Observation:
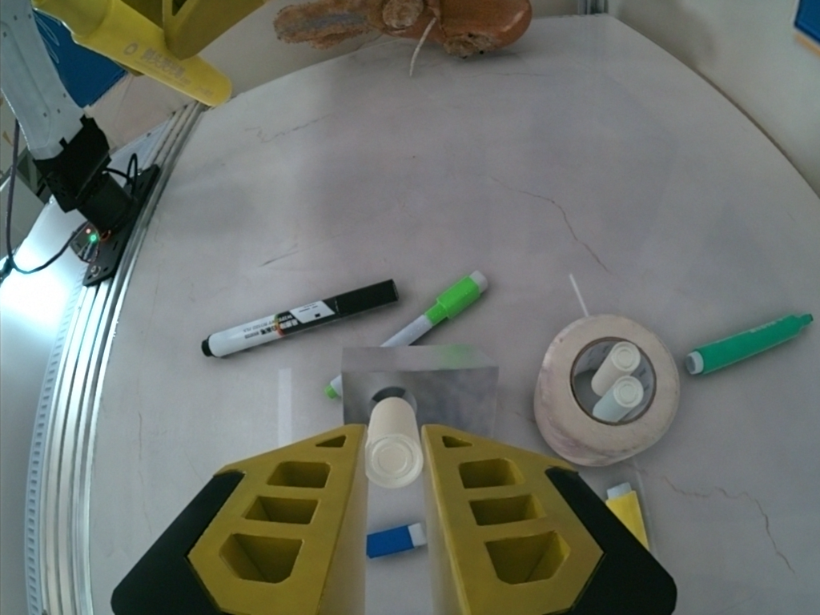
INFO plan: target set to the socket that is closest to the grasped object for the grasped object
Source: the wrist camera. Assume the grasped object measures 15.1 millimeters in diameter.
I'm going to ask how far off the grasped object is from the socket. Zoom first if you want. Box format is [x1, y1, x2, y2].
[300, 370, 480, 550]
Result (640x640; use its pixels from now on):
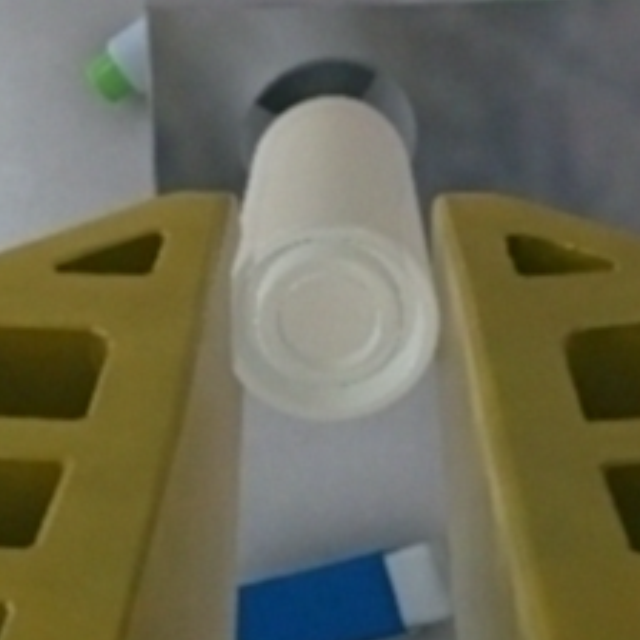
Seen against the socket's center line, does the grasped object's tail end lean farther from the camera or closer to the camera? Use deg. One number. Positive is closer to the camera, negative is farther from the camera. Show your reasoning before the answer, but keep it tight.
Leading end at (331, 172)
30 mm back along its center line: (329, 273)
If it were straight, that would be at (375, 338)
The difference has a component of 68.5 px closer to the camera
At about 11.04 px/mm, that's 68.5 / 11.04 = 6.2 mm
Its tail end leans asin(6.2 / 30) = 12° that way, so its leading end points farther from the camera
=> +12
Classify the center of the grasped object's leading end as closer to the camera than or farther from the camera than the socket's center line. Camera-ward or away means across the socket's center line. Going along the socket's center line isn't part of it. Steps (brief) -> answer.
Leading end at (331, 172), socket at (329, 139)
Gap along the axis ≈ 2.8 mm
Pushed straight in, it lands at (328, 161)
Its miss has a component of 20.8 px farther from the camera
Scale that way ≈ 9.16 px/mm
Offset = 20.8 / 9.16 = 2.3 mm
=> farther
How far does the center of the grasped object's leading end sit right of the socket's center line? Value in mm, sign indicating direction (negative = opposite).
-0.6
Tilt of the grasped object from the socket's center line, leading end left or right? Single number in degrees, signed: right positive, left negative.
+4
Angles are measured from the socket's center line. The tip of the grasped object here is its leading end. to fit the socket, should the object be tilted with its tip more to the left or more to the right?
left
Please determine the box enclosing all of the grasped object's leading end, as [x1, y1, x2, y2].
[252, 96, 409, 245]
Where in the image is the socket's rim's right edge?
(416, 117)
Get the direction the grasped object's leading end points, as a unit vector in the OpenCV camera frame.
[-0.04, 0.03, 1.00]
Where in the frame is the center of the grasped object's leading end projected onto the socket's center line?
(332, 150)
